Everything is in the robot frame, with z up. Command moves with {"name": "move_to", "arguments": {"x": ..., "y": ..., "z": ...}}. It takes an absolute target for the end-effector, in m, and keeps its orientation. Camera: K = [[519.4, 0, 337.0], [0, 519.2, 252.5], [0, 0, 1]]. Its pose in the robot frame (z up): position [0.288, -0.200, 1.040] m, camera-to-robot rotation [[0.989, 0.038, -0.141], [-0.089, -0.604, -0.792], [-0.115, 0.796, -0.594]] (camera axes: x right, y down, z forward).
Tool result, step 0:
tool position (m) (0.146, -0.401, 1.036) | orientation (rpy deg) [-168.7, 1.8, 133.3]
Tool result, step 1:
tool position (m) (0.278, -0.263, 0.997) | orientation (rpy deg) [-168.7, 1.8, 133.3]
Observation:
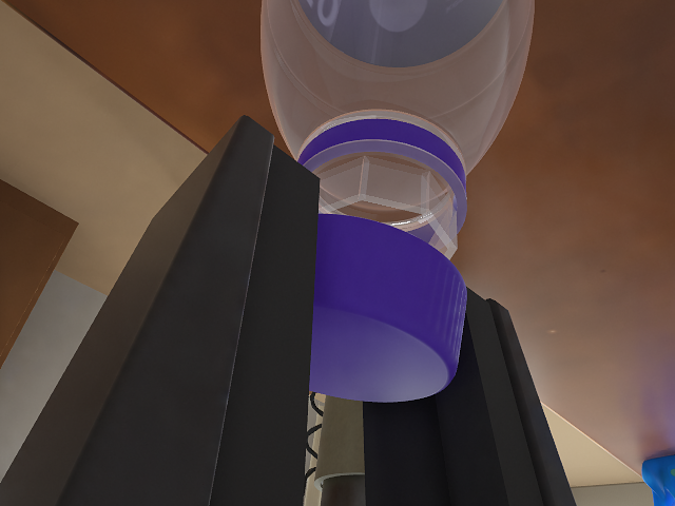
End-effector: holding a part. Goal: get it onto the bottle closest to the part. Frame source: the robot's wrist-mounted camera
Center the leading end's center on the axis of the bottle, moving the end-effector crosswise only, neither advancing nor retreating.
{"name": "move_to", "arguments": {"x": 0.280, "y": -0.270, "z": 0.997}}

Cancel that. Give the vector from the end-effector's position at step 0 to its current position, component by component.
(0.132, 0.138, -0.039)

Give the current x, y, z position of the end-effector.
(0.278, -0.263, 0.997)

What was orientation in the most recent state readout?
[-168.7, 1.8, 133.3]
